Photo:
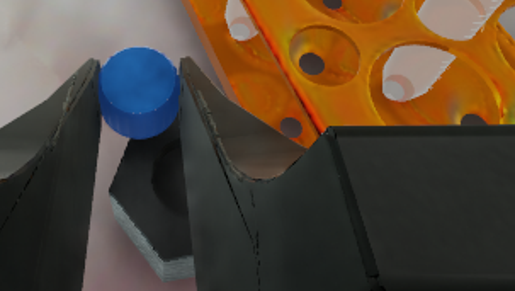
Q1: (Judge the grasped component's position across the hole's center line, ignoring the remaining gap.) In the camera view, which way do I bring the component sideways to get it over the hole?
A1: To the right

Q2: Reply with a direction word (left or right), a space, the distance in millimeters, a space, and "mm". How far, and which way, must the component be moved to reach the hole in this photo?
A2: right 14.5 mm

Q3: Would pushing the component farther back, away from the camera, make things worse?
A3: Yes
